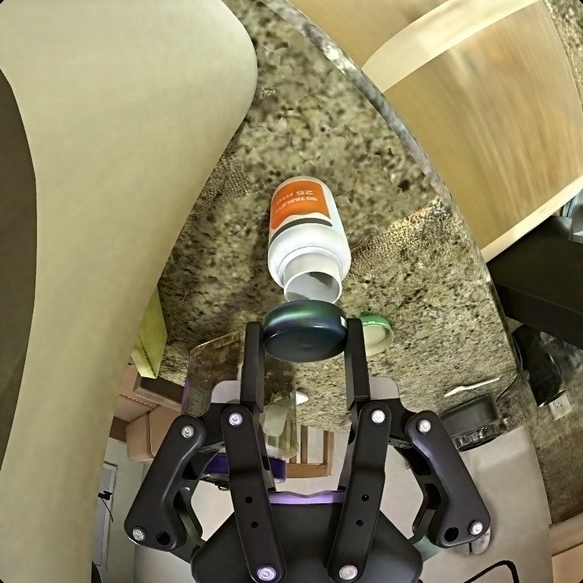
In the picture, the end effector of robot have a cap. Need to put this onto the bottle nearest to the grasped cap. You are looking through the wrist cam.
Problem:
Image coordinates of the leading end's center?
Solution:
[305, 322]

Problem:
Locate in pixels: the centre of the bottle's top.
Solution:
[313, 291]

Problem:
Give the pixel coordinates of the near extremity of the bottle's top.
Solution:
[311, 269]

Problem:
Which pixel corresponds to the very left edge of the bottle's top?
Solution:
[283, 294]

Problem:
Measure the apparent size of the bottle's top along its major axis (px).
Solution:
58 px

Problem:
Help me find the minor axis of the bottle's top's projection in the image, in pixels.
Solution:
41 px

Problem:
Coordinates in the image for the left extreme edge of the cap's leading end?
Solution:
[263, 325]

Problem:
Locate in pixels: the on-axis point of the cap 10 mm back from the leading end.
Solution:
[306, 341]

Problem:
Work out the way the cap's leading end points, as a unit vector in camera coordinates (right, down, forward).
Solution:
[-0.02, -0.81, 0.59]

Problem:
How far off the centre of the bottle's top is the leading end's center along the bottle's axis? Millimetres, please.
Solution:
22.4 mm

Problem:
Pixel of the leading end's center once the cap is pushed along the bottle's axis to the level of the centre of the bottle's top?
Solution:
[302, 289]

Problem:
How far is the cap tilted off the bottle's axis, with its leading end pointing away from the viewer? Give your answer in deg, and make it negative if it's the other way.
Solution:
-9

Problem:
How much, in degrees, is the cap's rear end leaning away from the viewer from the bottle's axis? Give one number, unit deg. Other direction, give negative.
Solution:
9

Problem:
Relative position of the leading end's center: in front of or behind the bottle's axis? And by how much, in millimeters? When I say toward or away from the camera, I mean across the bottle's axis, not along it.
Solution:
in front, 2.6 mm

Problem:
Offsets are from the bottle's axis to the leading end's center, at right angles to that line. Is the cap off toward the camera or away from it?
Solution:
toward
